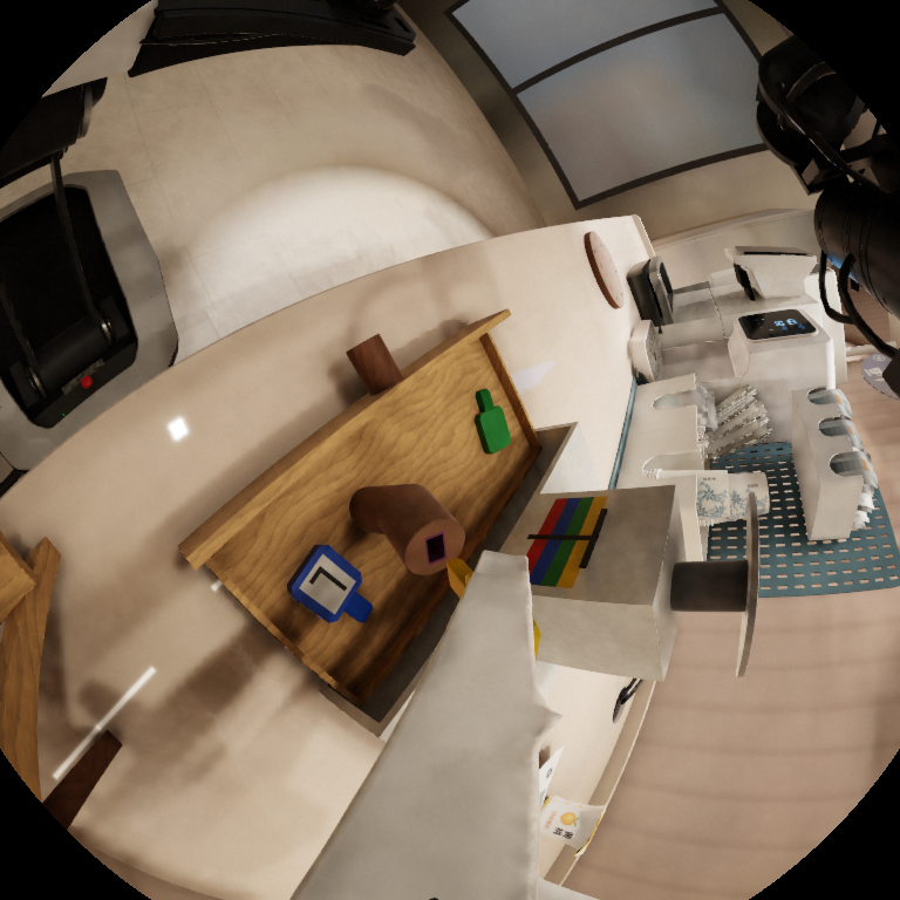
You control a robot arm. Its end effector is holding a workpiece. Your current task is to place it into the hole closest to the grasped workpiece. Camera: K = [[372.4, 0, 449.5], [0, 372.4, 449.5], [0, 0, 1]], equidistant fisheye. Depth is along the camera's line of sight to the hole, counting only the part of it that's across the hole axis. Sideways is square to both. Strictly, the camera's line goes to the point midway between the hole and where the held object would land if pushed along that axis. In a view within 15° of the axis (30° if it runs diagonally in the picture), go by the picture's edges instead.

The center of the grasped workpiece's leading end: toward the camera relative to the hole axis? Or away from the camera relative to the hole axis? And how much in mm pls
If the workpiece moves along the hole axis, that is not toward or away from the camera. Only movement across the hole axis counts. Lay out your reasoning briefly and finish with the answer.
Leading end at (451, 567), hole at (436, 548)
Gap along the axis ≈ 15.9 mm
Pushed straight in, it lands at (427, 538)
Its miss has a component of 13.1 px toward the camera
Scale that way ≈ 1.94 px/mm
Offset = 13.1 / 1.94 = 6.8 mm
Answer: toward, 6.8 mm
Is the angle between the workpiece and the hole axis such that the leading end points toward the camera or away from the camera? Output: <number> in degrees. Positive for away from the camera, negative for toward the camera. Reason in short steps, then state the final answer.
If it were straight, the workpiece would be seen about 53° from end-on
It's seen about 52° from end-on
Its rear end leans 53 - 52 = 1° toward the camera, so its leading end points away from the camera
Answer: 1
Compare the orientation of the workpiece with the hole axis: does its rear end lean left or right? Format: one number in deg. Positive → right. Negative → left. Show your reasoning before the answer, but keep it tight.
Leading end at (451, 567)
10 mm back along its center line: (468, 588)
If it were straight, that would be at (468, 588)
The difference has a component of 0.0 px left
At about 3.43 px/mm, that's 0.0 / 3.43 = 0.0 mm
Its rear end leans asin(0.0 / 10) = 0° that way
Answer: 0
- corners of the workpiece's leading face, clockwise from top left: (444, 560), (455, 555), (458, 574), (447, 579)
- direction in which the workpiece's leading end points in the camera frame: [-0.50, -0.39, 0.78]
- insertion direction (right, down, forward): [-0.50, -0.40, 0.77]
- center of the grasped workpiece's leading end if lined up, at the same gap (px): (459, 577)
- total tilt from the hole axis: 1°
